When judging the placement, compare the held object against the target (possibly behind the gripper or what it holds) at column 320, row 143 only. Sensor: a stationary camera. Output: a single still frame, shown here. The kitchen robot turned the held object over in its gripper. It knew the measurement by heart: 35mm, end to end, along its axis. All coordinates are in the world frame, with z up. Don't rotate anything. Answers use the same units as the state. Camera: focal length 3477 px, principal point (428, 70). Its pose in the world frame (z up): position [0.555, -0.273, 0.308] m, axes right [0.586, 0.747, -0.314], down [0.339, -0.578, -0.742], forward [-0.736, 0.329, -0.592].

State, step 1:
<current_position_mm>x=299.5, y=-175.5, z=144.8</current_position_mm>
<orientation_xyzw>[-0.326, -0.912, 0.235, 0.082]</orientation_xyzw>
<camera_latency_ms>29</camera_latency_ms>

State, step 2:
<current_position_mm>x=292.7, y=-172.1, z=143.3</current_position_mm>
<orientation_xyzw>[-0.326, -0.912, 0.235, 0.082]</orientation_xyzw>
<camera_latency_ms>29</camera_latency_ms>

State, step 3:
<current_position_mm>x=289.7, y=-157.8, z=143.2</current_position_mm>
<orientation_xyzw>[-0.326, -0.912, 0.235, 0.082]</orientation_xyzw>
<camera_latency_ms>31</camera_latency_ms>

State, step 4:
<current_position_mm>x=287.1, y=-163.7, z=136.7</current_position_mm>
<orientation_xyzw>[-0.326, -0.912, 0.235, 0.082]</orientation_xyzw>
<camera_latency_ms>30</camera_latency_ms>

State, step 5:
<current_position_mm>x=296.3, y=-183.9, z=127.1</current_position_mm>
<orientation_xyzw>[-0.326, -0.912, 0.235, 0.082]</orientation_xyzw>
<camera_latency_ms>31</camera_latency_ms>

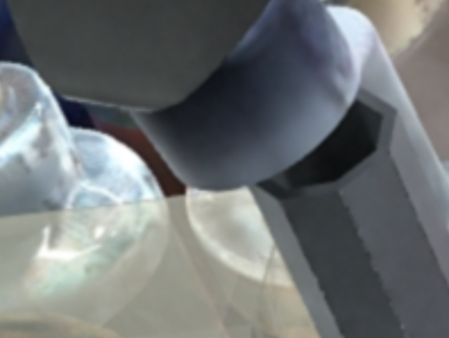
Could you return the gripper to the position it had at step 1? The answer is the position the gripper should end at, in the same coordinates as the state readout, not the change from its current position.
x=299.5, y=-175.5, z=144.8
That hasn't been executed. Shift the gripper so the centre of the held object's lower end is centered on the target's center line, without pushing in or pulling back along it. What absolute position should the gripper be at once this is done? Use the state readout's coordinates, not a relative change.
x=295.0, y=-179.5, z=127.1
